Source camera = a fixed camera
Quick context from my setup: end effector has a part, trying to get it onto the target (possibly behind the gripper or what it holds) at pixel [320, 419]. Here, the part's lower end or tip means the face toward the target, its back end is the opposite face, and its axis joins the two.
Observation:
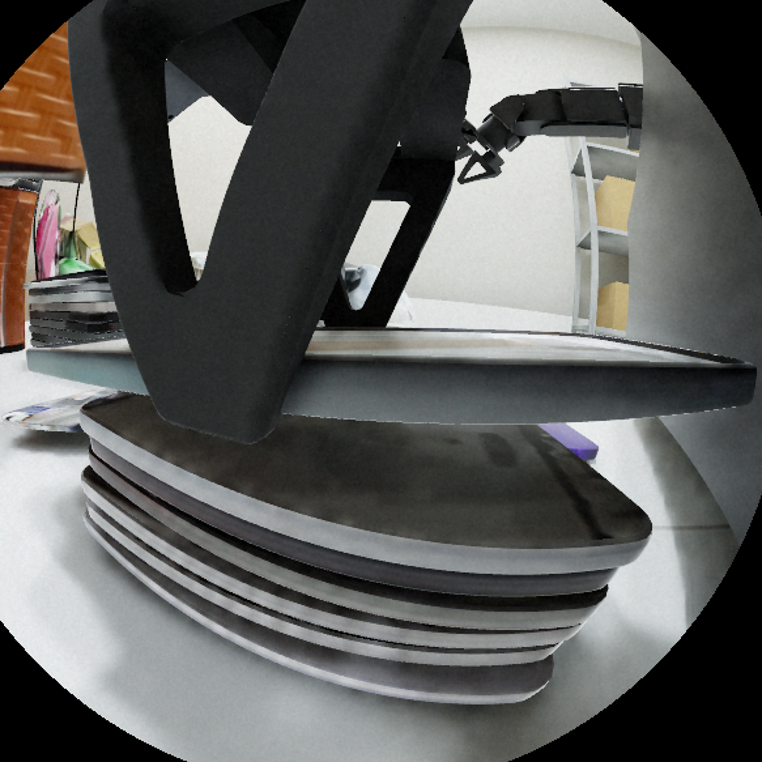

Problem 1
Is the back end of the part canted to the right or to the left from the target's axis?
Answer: Left
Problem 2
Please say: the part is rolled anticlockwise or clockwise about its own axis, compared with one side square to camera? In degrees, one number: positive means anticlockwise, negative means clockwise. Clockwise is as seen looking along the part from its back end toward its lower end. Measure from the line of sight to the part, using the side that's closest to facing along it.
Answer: -16.0
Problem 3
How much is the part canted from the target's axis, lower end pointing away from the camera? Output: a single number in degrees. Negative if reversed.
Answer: -1.2
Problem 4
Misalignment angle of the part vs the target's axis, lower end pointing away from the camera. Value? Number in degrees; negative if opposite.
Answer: -1.2
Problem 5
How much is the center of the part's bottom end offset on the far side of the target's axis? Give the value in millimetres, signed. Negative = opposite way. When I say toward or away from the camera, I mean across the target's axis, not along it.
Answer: -3.8
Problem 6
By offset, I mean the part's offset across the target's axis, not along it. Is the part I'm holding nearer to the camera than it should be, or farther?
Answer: It's nearer than it should be.
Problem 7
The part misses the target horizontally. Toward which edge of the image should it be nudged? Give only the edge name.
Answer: left
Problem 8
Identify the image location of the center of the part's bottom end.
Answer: (332, 360)
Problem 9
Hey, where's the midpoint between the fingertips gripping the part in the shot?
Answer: (318, 371)
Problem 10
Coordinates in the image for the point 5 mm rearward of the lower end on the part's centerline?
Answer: (331, 337)
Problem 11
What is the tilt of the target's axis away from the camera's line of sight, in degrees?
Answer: 69.2 degrees
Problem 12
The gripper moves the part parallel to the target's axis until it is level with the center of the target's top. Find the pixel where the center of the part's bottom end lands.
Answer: (327, 425)
